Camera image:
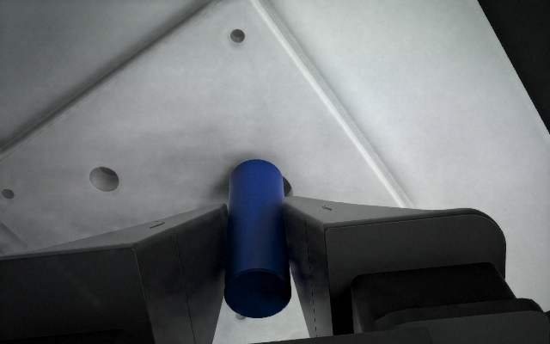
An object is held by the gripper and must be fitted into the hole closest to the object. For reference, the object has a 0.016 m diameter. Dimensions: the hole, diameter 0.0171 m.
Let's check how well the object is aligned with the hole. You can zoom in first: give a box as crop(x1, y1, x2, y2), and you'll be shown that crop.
crop(110, 64, 390, 344)
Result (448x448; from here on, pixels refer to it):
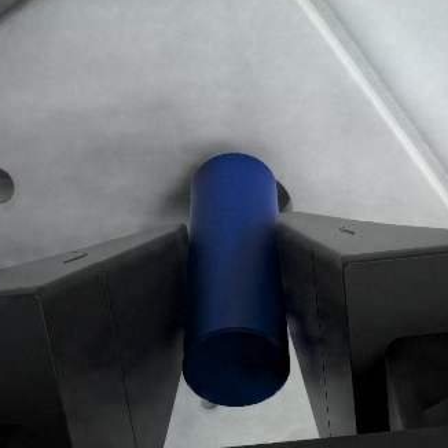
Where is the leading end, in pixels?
(233, 187)
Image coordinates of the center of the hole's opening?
(247, 209)
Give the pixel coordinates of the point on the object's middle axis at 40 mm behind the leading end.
(236, 329)
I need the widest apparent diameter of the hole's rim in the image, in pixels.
88 px
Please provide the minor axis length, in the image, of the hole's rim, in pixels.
73 px
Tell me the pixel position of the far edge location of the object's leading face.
(231, 222)
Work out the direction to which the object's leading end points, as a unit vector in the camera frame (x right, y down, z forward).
[-0.03, -0.54, 0.84]
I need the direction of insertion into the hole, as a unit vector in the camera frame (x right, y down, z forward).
[0.03, -0.53, 0.85]
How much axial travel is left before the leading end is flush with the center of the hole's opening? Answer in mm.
2.3 mm
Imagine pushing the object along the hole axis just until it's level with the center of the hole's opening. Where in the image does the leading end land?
(234, 181)
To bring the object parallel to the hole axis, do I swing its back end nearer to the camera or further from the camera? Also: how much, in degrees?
0 deg
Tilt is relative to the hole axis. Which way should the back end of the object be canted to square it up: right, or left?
It should be canted left.
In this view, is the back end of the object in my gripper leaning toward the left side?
No
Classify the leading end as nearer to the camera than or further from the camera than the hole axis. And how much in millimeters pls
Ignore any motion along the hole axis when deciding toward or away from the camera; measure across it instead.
Nearer, 6.1 mm
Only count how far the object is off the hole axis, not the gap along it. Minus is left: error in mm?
-2.8 mm
